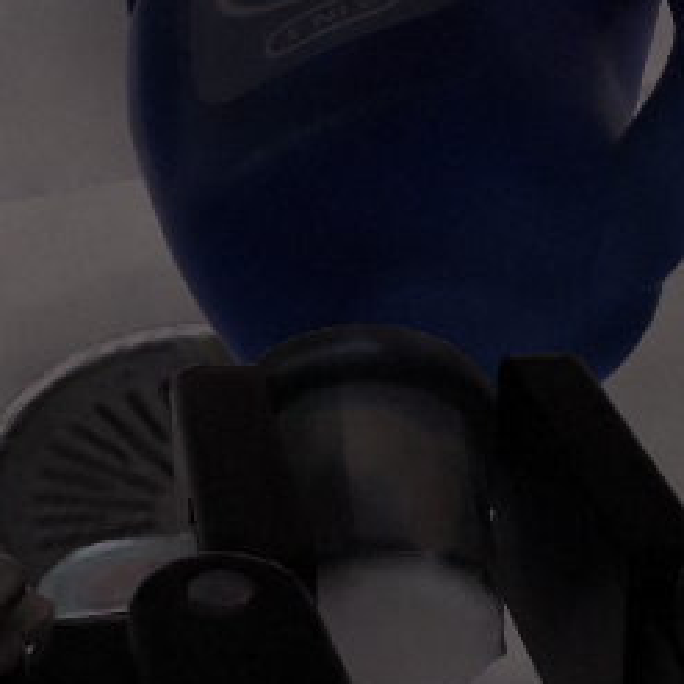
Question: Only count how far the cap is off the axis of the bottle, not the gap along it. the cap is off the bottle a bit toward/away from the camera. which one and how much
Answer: toward, 14.1 mm
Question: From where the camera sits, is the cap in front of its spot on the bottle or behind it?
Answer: in front
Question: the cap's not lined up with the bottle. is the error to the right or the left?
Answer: to the left
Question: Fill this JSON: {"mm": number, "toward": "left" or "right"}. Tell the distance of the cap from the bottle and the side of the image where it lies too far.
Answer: {"mm": 9.2, "toward": "left"}
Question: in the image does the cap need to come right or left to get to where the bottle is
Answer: right
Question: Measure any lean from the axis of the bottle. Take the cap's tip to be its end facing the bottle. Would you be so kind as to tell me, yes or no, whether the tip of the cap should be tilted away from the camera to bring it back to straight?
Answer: No
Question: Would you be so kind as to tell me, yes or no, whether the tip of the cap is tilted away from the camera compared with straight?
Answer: Yes
